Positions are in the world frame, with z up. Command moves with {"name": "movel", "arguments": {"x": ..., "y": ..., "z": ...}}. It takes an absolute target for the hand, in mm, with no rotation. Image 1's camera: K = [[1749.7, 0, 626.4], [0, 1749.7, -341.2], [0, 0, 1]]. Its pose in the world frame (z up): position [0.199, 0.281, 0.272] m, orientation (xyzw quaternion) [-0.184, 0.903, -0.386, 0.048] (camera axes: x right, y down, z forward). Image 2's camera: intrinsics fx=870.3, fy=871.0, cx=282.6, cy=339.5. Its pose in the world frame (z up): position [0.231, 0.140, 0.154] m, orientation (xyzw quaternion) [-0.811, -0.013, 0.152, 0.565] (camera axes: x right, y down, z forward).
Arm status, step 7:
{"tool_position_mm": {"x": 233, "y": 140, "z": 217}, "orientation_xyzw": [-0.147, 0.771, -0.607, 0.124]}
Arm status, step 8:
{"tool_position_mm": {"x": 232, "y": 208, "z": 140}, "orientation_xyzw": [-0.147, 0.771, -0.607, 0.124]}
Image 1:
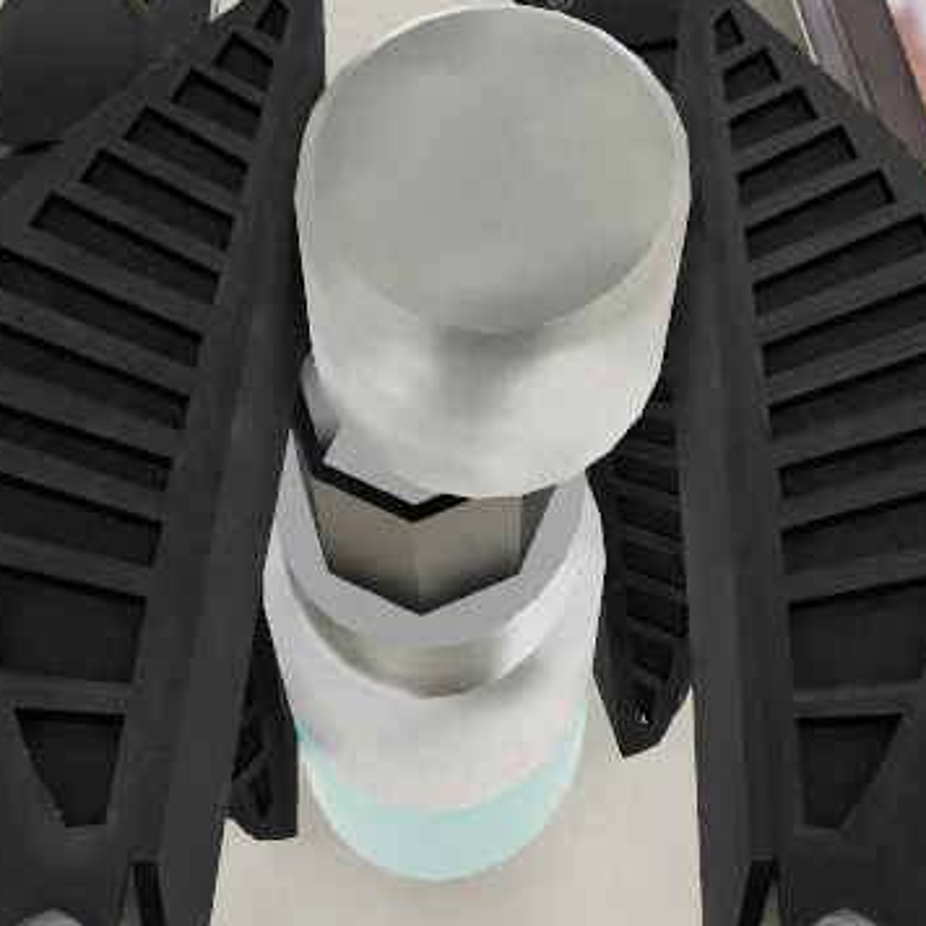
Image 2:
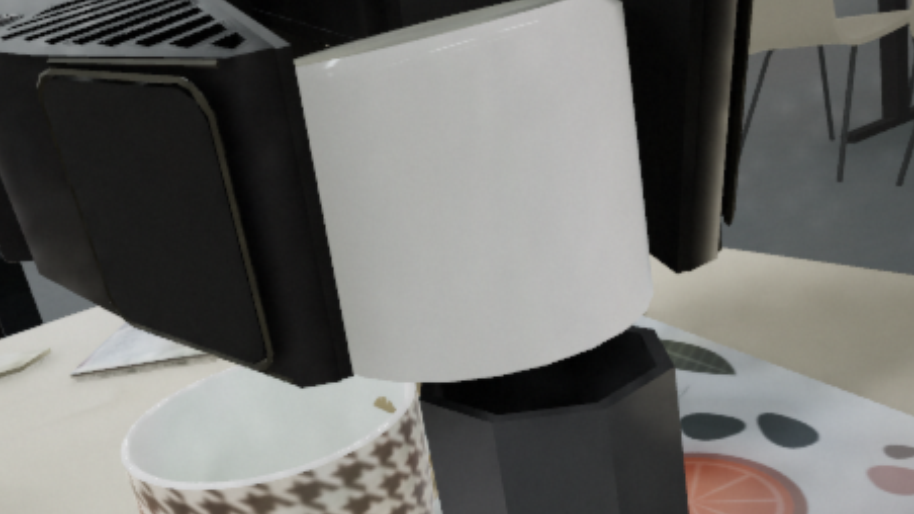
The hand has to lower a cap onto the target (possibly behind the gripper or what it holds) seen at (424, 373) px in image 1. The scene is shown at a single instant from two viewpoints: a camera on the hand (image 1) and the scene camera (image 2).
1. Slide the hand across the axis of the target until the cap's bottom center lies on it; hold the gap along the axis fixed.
{"name": "movel", "arguments": {"x": 237, "y": 212, "z": 140}}
